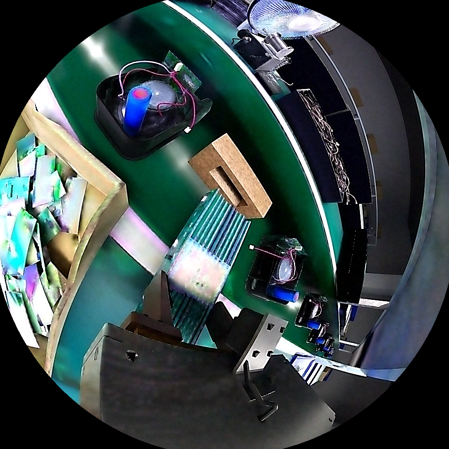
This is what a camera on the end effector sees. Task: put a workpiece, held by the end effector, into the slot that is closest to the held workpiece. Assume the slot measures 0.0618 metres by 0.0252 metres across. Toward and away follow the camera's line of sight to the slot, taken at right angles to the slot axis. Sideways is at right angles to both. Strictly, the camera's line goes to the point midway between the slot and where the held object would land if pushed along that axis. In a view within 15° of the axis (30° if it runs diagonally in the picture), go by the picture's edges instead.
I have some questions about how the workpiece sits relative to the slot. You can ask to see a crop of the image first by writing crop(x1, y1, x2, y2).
crop(80, 140, 310, 370)
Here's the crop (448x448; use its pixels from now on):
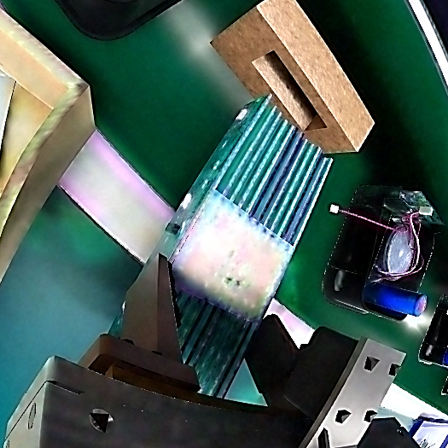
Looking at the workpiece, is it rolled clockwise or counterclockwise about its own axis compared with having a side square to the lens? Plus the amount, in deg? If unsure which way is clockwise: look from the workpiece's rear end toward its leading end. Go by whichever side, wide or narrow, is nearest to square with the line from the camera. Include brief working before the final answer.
Across its leading end, its midline runs from (258, 97) to (320, 161)
Square to the camera, that would run from (248, 108) to (334, 154)
So it's rolled about 31° clockwise
Final answer: clockwise, 31°
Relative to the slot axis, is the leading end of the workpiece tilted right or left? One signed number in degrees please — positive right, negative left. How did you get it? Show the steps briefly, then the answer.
Leading end at (291, 131)
50 mm back along its center line: (255, 200)
If it were straight, that would be at (242, 192)
The difference has a component of 14.4 px right
At about 1.84 px/mm, that's 14.4 / 1.84 = 7.8 mm
Its rear end leans asin(7.8 / 50) = 9° that way, so its leading end points left
Final answer: -9
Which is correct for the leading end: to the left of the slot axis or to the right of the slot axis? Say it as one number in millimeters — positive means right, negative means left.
16.0
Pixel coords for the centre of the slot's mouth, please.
(290, 94)
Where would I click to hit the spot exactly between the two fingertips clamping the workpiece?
(208, 308)
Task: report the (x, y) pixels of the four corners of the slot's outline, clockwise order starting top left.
(251, 62), (273, 50), (328, 127), (303, 131)
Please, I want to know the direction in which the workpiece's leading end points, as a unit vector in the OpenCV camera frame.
[0.41, -0.79, 0.45]
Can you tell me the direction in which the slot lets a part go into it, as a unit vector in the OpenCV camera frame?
[0.55, -0.71, 0.44]
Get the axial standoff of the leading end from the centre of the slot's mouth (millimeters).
21.7 mm
